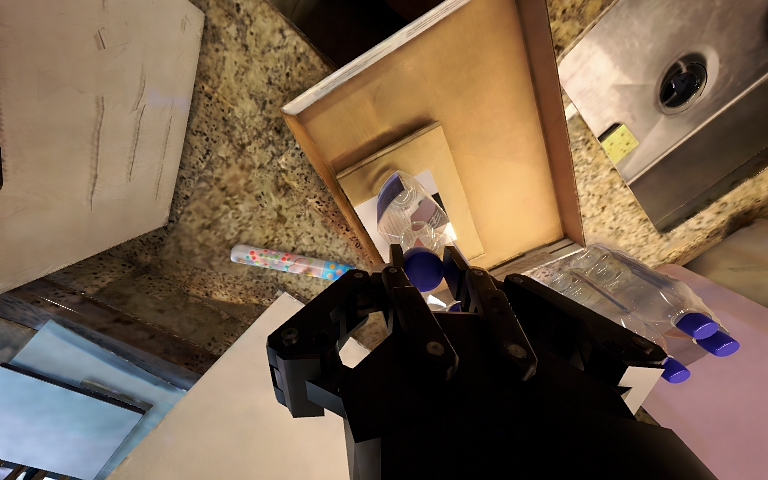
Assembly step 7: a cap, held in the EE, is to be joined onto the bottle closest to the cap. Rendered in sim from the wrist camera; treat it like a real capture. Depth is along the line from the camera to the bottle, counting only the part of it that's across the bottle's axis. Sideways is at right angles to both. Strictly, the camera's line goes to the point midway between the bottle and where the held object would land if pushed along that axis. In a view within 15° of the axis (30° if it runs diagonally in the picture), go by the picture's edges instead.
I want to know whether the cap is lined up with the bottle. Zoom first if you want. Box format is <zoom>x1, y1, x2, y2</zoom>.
<zoom>370, 220, 470, 320</zoom>
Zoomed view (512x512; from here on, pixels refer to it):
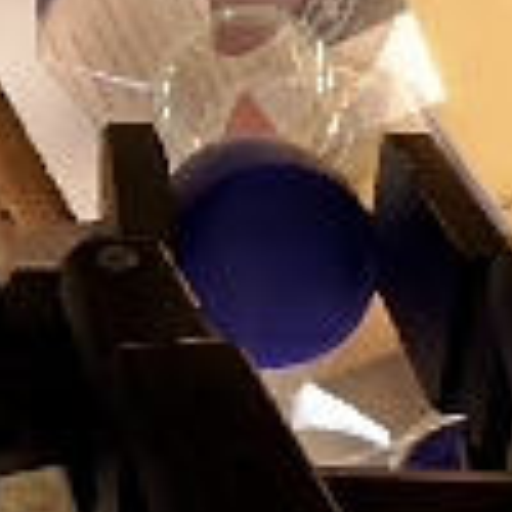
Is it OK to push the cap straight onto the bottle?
Not yet. Tilt the cap's tail end 5° left and 16° to the far side, pivoting on its leading end. Shift the cap 6.6 mm right and 3.2 mm to the near side. Then push it straight on.
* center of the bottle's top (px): (262, 137)
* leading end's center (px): (249, 228)
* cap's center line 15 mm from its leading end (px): (267, 256)
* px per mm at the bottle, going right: 6.1
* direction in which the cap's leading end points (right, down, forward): [-0.02, -0.16, 0.99]
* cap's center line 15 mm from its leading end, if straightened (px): (267, 284)
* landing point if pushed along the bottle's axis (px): (229, 167)
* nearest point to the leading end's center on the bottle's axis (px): (285, 197)
